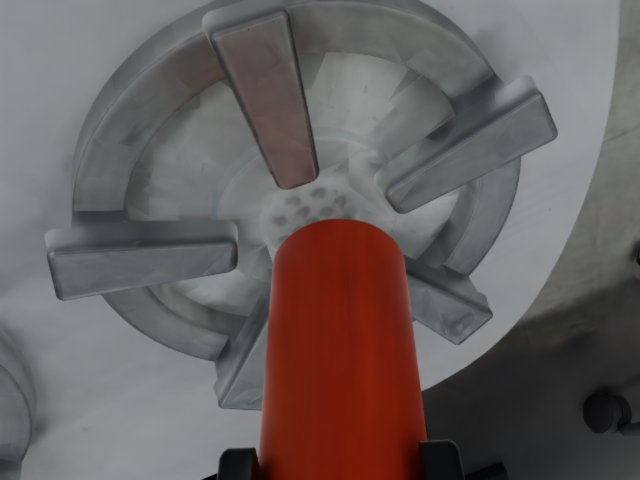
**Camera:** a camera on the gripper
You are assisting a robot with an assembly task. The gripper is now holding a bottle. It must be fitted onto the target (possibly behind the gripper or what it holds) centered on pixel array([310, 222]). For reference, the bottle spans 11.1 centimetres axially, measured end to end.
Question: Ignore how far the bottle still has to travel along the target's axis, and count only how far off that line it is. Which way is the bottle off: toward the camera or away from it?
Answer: Away from the camera, 2 mm.
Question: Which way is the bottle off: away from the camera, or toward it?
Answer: away
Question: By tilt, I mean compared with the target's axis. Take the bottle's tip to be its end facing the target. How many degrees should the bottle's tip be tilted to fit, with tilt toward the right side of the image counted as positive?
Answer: -12°
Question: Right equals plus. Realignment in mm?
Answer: -3 mm
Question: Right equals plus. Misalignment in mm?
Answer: 3 mm
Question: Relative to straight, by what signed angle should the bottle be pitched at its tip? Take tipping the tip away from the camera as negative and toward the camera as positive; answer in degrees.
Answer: +5°
